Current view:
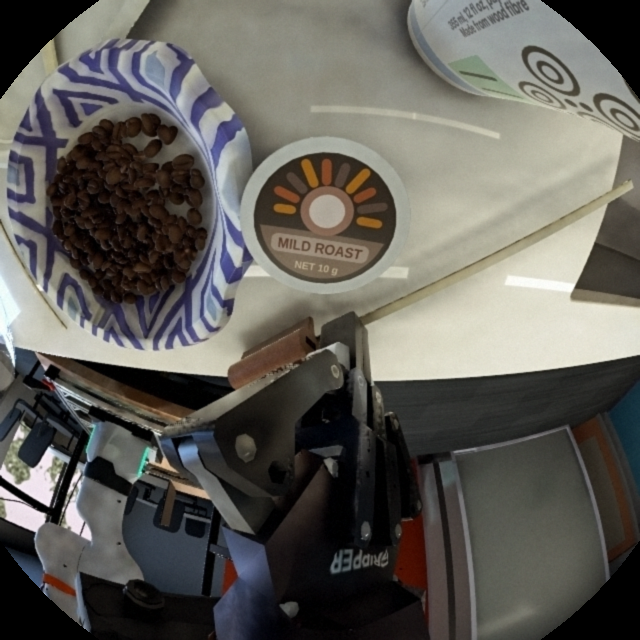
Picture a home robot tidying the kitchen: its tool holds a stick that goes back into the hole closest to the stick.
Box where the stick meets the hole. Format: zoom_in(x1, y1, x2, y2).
zoom_in(270, 280, 370, 380)
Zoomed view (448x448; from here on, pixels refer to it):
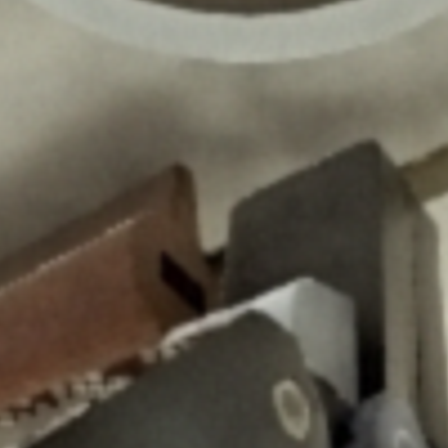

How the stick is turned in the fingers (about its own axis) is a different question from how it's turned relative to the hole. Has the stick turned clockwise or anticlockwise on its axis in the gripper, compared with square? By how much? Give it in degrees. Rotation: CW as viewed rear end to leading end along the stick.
Can't tell exactly from this view: probably between 48 degrees clockwise and 3 degrees clockwise. A closer look or another angle would help.

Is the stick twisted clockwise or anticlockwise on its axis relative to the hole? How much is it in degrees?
Can't tell exactly from this view: somewhere between 55 degrees clockwise and 10 degrees clockwise. I'd look again from closer, or from another side.

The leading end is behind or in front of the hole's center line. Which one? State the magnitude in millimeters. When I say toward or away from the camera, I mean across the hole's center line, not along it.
8.8 mm behind

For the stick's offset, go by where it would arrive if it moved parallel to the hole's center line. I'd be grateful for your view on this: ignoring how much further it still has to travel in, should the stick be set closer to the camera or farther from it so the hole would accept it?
closer

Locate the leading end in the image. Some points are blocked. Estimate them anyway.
(214, 271)

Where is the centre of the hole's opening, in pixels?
(182, 284)

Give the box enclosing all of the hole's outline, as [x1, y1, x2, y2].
[158, 248, 205, 319]

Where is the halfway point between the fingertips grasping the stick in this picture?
(333, 211)

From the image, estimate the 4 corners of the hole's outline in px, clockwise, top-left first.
(161, 248), (205, 290), (204, 319), (158, 278)

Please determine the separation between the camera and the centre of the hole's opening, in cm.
14.5 cm

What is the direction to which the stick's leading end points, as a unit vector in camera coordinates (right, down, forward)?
[-0.81, 0.41, 0.41]

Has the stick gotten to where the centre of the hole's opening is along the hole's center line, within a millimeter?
yes

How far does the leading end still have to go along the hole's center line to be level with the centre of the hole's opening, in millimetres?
0.2 mm

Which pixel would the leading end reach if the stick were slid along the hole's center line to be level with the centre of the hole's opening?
(212, 272)

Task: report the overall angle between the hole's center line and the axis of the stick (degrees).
1
